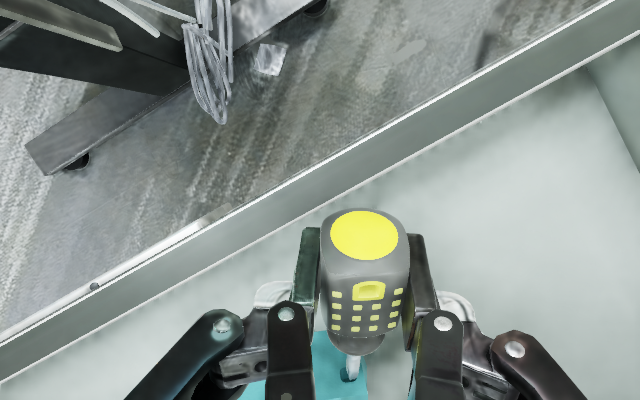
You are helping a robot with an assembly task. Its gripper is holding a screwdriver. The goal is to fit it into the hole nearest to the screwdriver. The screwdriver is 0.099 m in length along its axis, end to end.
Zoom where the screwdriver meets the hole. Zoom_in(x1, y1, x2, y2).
zoom_in(290, 300, 390, 400)
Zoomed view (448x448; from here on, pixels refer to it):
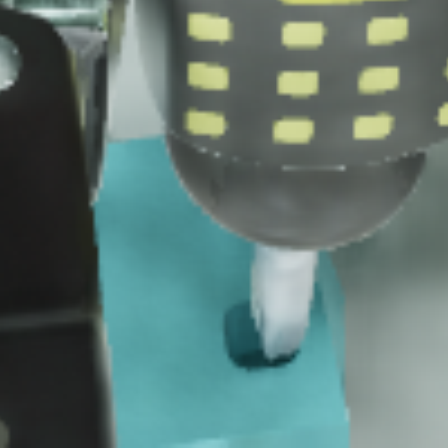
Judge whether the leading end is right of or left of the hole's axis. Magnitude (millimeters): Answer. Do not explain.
2 mm right
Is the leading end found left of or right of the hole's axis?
Right
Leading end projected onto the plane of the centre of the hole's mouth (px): [277, 356]
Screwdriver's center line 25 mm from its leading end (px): [287, 223]
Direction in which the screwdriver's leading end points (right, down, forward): [0.00, 0.73, 0.68]
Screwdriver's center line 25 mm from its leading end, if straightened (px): [273, 218]
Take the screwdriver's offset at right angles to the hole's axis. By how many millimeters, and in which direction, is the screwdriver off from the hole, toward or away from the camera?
3 mm toward the camera
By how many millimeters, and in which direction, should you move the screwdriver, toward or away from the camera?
3 mm away from the camera
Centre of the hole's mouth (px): [260, 333]
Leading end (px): [276, 347]
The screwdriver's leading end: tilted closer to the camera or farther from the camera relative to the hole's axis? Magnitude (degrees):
1 degree farther
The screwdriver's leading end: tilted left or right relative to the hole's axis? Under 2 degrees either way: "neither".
Left
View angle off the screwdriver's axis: 27 degrees
